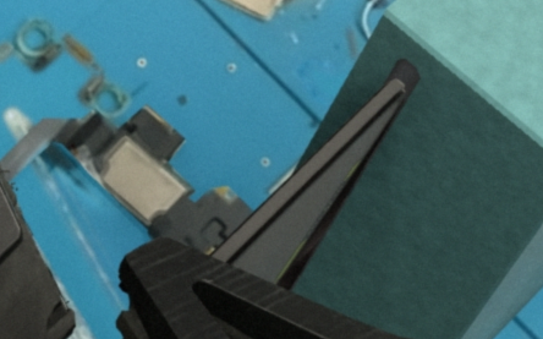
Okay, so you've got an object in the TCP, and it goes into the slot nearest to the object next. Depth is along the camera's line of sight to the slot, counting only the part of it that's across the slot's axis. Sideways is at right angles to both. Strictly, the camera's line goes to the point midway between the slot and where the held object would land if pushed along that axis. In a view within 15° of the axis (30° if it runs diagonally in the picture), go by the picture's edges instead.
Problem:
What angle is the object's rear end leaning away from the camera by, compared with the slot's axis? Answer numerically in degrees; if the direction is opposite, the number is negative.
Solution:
-15.2
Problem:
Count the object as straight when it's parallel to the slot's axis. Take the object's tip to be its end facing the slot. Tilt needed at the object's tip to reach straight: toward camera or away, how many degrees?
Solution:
Toward, 15.2°
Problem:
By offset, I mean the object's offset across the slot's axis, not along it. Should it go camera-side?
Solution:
No.
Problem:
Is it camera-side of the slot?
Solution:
Yes.
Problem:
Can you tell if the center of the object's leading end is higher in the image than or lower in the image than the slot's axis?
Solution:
higher
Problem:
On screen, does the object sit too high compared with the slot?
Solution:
Yes
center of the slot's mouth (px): [328, 204]
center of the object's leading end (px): [320, 204]
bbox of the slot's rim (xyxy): [258, 81, 406, 314]
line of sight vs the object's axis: 36.4°
